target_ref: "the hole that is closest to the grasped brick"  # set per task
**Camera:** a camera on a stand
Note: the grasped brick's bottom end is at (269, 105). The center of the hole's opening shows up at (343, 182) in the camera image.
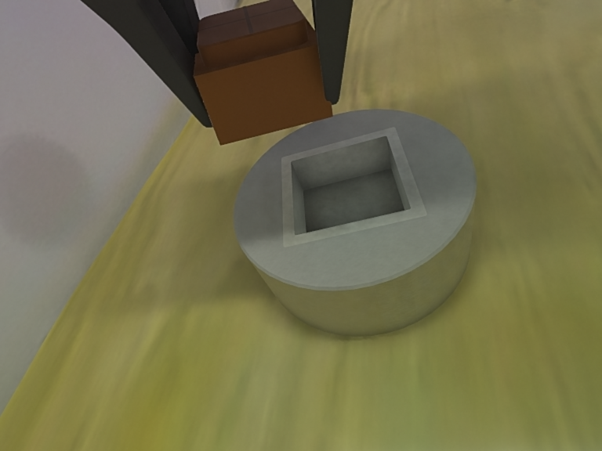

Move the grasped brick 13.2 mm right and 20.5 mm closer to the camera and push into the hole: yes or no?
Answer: No. Swing the grasped brick's tail end 7° left and 4° closer to the camera, pivoting on its leading end. Twist it 9° clockwise, as seen from its tail end. Then make that move, and push it straight in.
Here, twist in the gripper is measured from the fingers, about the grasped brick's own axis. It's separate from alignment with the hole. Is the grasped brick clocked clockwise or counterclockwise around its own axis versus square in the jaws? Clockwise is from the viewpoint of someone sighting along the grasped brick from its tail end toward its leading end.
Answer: counterclockwise
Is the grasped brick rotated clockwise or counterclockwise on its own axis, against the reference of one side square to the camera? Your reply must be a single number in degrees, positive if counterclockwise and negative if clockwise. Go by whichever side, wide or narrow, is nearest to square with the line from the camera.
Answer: 0
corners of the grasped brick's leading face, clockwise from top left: (218, 96), (310, 73), (333, 116), (220, 145)
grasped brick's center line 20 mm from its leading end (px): (252, 35)
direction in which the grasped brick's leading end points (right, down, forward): [0.18, 0.70, 0.69]
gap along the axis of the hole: 21.0 mm
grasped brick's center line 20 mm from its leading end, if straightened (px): (243, 40)
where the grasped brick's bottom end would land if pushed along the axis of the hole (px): (291, 157)
